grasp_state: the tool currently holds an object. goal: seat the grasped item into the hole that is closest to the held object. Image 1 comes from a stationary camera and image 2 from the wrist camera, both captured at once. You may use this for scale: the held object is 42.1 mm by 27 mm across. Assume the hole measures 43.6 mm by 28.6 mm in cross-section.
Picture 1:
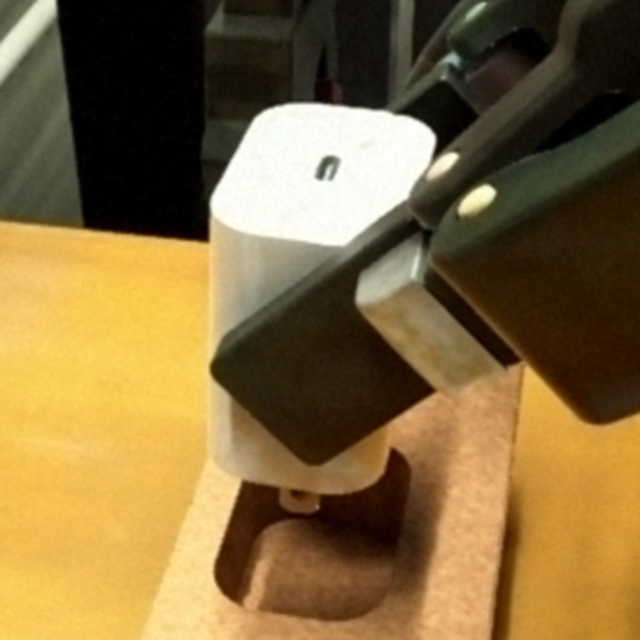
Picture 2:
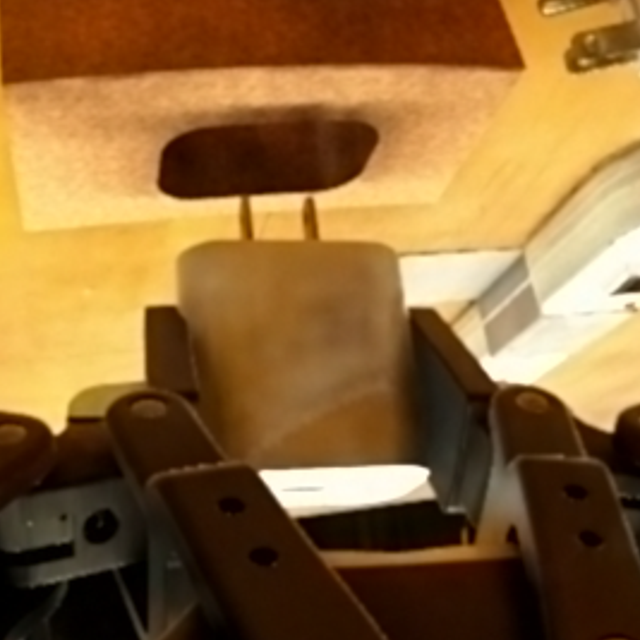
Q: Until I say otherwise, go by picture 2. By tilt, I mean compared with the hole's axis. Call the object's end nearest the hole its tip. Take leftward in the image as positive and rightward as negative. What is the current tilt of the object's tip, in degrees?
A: -4.3°

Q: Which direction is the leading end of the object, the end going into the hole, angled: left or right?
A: right

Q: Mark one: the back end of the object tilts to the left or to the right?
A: left

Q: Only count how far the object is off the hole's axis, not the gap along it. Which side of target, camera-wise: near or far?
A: Far.

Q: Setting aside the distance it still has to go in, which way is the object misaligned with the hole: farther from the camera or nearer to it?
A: Farther

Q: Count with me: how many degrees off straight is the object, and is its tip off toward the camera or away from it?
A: 3.6 degrees, away from the camera.

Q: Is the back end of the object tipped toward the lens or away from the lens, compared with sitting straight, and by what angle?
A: Toward the lens, 3.6°

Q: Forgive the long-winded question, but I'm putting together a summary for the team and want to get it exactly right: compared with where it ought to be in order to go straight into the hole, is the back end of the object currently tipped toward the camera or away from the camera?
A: Toward

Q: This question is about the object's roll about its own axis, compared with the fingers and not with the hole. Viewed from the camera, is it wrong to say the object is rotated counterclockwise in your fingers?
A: Yes

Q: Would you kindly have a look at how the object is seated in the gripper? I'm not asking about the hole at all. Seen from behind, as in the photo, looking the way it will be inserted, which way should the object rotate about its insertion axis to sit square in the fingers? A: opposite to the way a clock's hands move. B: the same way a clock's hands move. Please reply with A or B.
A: A

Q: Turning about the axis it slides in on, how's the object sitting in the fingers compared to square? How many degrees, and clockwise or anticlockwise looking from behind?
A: 1.6 degrees clockwise
